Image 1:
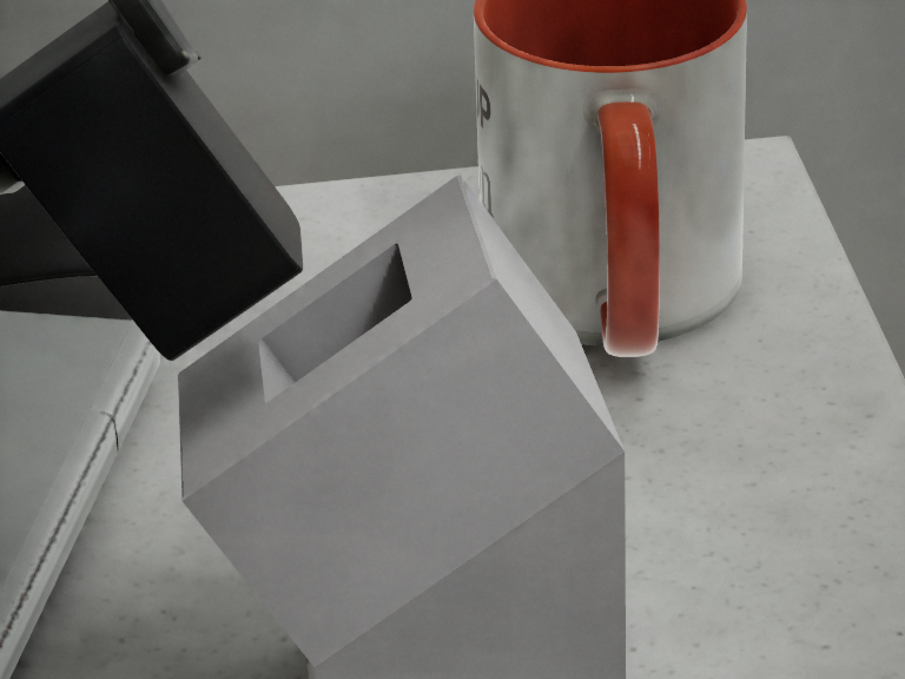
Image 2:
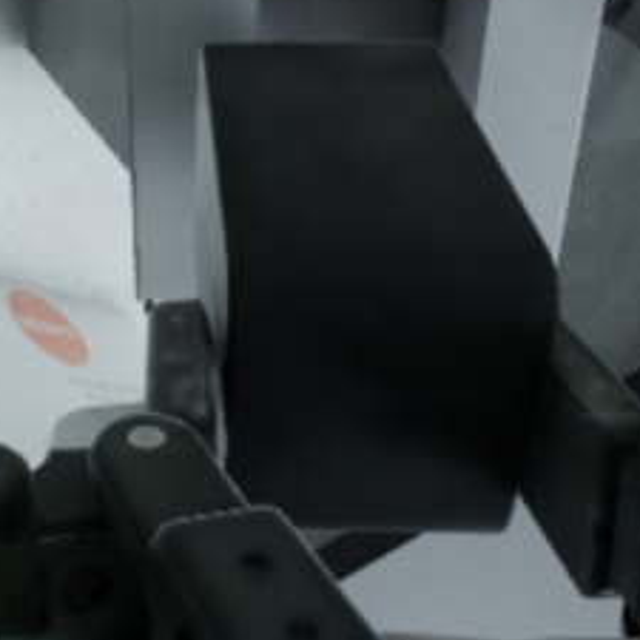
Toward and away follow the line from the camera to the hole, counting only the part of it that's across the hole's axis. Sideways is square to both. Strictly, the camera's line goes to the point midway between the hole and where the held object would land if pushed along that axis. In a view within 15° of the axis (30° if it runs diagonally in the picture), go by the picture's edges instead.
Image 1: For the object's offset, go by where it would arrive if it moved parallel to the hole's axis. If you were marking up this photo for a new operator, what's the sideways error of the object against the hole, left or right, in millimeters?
Left, 15 mm
